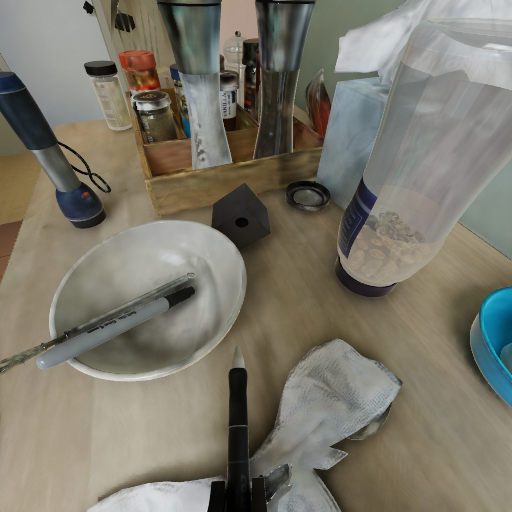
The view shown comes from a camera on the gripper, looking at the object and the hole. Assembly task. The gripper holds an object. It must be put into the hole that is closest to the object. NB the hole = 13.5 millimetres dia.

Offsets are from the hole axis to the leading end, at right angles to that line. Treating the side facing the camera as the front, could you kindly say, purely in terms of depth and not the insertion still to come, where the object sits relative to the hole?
Behind it
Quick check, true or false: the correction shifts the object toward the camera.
True
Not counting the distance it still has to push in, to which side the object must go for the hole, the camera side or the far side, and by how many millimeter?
To the camera side, 2.6 mm.
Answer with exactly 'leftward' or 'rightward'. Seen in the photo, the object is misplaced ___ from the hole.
leftward
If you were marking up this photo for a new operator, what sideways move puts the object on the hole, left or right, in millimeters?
Right, 5.7 mm
